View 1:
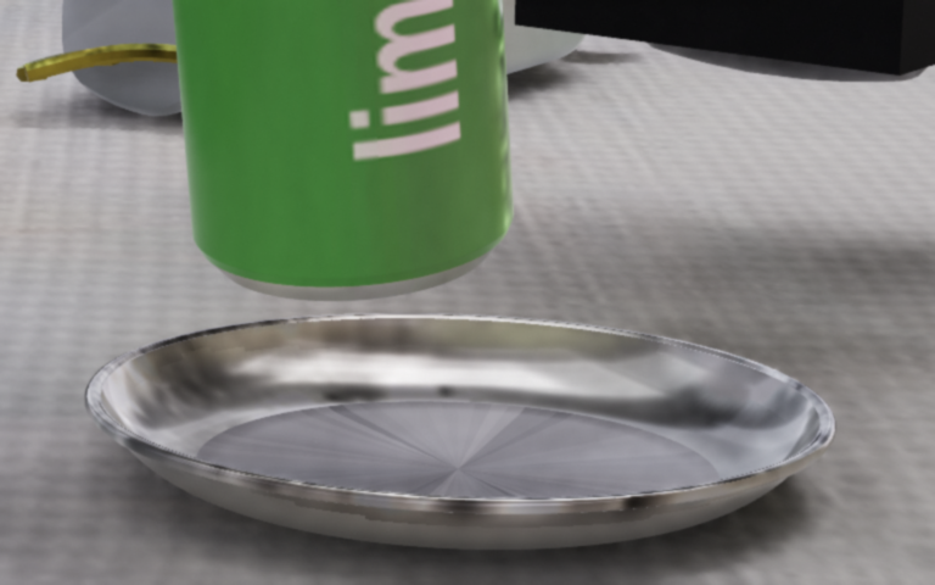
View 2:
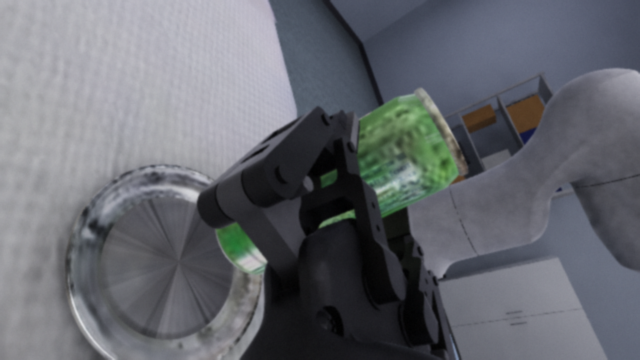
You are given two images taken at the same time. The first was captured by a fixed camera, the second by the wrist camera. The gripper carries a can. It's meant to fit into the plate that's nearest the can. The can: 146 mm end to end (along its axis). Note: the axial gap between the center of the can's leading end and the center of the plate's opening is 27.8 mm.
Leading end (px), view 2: (241, 237)
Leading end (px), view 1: (355, 252)
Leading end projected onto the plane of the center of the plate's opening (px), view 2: (215, 247)
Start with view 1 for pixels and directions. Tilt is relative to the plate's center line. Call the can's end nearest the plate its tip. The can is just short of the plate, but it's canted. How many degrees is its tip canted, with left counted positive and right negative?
-6°
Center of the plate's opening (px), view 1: (460, 397)
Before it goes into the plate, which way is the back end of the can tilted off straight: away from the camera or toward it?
The back end is tilted 8° toward the camera.
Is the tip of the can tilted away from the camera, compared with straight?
Yes
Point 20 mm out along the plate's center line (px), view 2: (210, 249)
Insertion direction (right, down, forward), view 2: [-0.81, 0.36, 0.45]
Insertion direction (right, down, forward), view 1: [-0.04, 0.98, 0.22]
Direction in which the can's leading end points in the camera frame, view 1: [0.05, 0.93, 0.36]
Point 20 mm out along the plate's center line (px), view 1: (465, 290)
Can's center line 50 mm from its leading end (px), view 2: (300, 206)
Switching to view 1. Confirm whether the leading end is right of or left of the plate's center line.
Left
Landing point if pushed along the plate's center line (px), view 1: (349, 404)
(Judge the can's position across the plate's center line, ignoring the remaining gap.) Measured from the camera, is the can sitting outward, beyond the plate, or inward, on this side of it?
Inward
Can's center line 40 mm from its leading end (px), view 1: (340, 36)
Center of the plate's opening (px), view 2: (190, 257)
